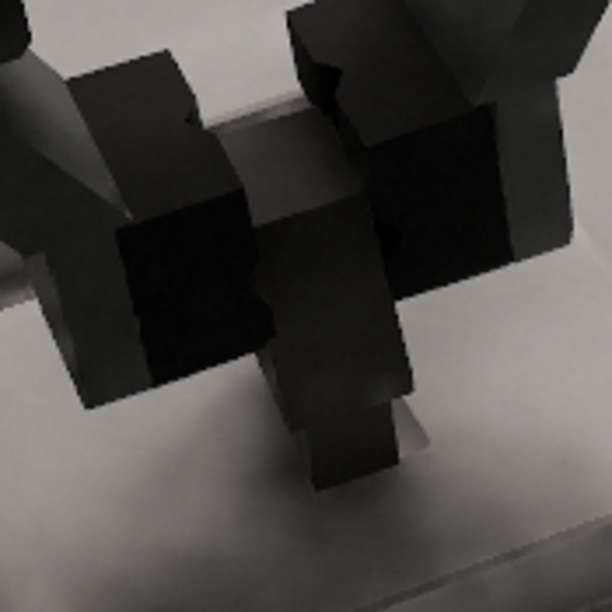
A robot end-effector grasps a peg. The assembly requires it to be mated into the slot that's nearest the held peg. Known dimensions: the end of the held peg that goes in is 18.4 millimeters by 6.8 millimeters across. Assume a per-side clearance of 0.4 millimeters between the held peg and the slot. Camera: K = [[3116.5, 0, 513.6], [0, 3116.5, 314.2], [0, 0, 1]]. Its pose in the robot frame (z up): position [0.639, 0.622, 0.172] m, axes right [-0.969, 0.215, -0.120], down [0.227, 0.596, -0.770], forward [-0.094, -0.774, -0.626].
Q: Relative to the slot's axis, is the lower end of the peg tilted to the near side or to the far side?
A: Far side
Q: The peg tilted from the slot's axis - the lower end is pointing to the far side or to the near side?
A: Far side
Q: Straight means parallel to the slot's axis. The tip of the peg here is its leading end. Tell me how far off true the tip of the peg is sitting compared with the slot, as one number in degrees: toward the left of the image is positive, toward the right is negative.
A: 1.8°
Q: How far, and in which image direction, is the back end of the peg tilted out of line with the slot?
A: 1.8° to the right
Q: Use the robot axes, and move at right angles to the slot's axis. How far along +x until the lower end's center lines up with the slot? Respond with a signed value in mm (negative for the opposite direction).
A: -1.9
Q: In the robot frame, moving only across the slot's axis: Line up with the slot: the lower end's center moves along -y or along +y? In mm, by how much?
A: -y, 2.1 mm
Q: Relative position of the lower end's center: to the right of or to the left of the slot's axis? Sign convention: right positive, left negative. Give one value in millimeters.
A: -1.8
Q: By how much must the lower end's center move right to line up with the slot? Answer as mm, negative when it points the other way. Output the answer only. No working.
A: 1.8
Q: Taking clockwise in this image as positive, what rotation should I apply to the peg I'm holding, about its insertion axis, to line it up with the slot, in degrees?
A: -2.5°
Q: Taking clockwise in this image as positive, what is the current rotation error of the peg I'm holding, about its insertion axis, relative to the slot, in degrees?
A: +2.5°
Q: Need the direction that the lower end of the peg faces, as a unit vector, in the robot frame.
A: [0.02, -0.18, -0.98]
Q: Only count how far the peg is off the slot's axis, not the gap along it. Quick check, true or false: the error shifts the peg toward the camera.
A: True
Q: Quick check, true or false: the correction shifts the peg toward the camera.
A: False
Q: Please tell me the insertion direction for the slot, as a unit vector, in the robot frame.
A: [0.00, 0.00, -1.00]
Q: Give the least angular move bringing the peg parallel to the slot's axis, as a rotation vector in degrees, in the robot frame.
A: [10, 1, 0]
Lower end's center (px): x=320, y=392
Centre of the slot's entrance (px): x=342, y=389
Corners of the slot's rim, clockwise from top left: x=258, y=336, x=345, y=306, x=431, y=444, x=340, y=478
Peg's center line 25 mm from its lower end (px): x=284, y=171
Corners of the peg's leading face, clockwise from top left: x=242, y=324, x=323, y=298, x=400, y=464, x=316, y=492
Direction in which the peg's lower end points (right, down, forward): [0.06, 0.66, 0.75]
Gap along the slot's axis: 1.9 mm
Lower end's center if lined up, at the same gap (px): x=338, y=370
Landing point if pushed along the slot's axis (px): x=323, y=411
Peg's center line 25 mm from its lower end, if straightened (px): x=265, y=133
